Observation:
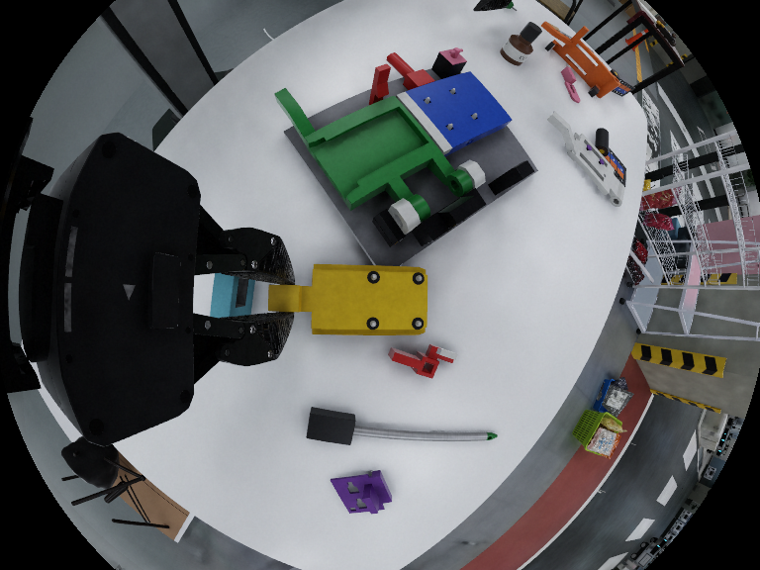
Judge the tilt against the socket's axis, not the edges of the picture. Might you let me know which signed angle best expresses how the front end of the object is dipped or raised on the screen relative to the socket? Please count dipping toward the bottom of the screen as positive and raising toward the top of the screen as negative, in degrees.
+7°
